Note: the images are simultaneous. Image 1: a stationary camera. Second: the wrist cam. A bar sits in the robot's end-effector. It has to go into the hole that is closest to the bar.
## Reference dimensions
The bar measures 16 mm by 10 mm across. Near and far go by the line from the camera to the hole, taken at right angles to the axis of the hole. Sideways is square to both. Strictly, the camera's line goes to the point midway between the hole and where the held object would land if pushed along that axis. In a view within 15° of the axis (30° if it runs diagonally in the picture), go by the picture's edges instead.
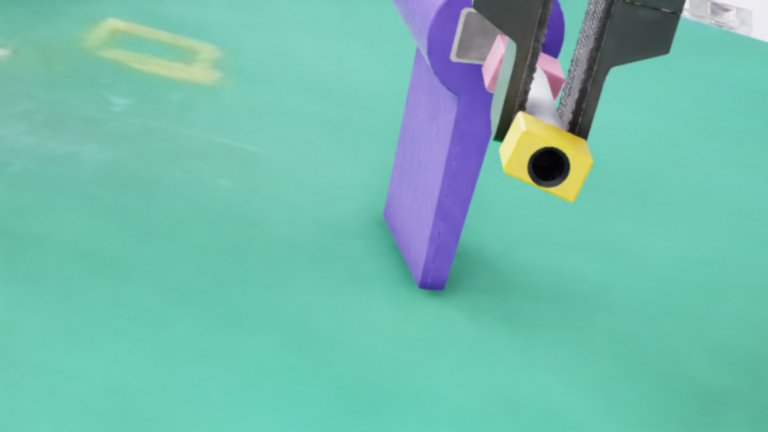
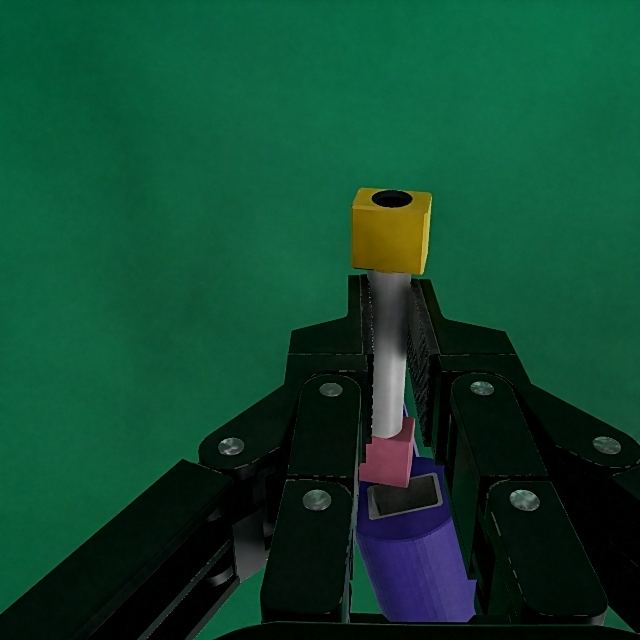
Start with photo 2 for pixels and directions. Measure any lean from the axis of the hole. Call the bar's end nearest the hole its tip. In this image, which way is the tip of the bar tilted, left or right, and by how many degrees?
Left, 14 degrees

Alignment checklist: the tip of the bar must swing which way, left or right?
right

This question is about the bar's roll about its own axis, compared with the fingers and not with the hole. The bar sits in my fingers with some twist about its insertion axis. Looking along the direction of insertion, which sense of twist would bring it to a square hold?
Counterclockwise

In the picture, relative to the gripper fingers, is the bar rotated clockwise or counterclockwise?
It's rotated clockwise.

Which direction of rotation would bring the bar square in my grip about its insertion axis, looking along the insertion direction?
Counterclockwise

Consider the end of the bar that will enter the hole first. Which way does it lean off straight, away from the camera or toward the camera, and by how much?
Away from the camera, 11°

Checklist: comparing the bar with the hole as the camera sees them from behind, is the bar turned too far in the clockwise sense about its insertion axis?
Yes

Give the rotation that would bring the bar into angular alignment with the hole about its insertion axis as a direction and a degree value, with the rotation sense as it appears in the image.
anticlockwise 14 deg

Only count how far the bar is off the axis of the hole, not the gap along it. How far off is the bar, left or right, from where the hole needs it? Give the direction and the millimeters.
4.0 mm left

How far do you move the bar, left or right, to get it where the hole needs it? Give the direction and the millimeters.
4.0 mm right

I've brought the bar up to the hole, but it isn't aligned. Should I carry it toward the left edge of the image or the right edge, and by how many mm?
The right edge, 4.0 mm

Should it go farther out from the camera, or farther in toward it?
Farther in toward the camera, 3.4 mm.

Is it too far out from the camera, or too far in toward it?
Too far out from the camera, 3.4 mm.
